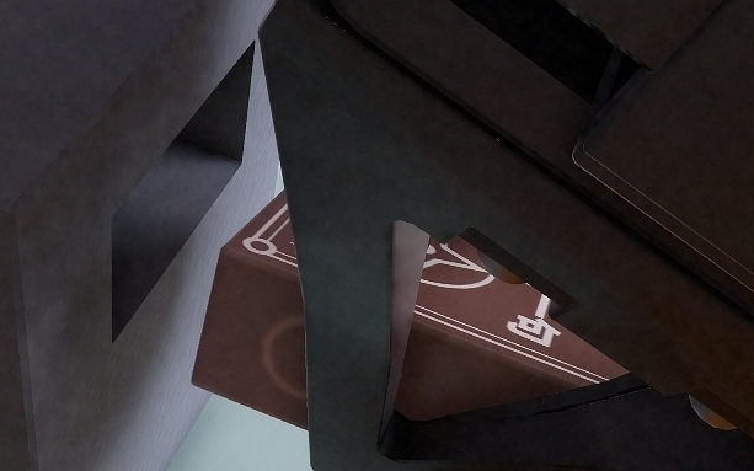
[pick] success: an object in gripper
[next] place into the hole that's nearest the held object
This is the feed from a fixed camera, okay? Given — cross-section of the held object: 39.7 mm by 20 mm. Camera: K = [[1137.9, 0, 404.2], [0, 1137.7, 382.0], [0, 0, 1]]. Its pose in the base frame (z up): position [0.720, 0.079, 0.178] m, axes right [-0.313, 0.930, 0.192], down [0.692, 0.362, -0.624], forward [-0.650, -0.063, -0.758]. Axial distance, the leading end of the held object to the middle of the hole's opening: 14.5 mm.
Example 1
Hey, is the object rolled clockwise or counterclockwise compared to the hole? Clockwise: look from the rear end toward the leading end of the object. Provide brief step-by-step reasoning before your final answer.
Across its leading end, its midline runs from [245, 320] to [277, 191]
Matched to the hole, that would run from [254, 308] to [268, 202]
So it's rolled about 18° clockwise
Answer: clockwise
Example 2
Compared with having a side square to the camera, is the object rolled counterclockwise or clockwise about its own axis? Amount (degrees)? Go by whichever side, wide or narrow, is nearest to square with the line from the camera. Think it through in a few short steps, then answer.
Across its leading end, its midline runs from [245, 320] to [277, 191]
Square to the camera, that would run from [235, 327] to [287, 188]
So it's rolled about 28° counterclockwise
Answer: counterclockwise, 28°
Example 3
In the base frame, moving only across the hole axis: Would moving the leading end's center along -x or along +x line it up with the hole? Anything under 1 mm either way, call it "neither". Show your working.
Move down in the image ≈ -5.4 mm, along [0.71, 0.00, -0.71]
Move farther from the camera ≈ 5.0 mm, along [-0.71, 0.00, -0.71]
x: -5.4 × 0.71 + 5.0 × -0.71 = -7.4 mm
Answer: -x
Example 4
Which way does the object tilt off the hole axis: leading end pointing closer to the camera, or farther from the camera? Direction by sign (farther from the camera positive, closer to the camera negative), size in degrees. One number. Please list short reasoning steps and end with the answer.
If it were straight, the object would be seen about 78° from end-on
It's seen about 77° from end-on
Its rear end leans 78 - 77 = 1° closer to the camera, so its leading end points farther from the camera
Answer: 1
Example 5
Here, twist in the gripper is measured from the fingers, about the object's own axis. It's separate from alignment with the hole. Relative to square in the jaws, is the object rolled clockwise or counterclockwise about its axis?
clockwise
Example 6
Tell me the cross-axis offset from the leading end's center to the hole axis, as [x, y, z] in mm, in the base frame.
[-7.4, 0.0, 0.3]
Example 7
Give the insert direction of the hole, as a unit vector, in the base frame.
[0.00, -1.00, 0.00]
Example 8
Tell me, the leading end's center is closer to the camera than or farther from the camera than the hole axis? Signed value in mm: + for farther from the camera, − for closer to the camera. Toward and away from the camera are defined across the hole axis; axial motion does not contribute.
-5.0
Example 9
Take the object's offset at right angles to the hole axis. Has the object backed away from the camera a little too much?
No
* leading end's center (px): [261, 258]
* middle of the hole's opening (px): [186, 186]
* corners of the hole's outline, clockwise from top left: [255, 37], [242, 163], [111, 345], [111, 217]
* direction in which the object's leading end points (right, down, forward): [-0.93, -0.37, 0.07]
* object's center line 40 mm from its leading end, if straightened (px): [539, 365]
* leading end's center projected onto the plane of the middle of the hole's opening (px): [162, 219]
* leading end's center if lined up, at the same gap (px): [282, 223]
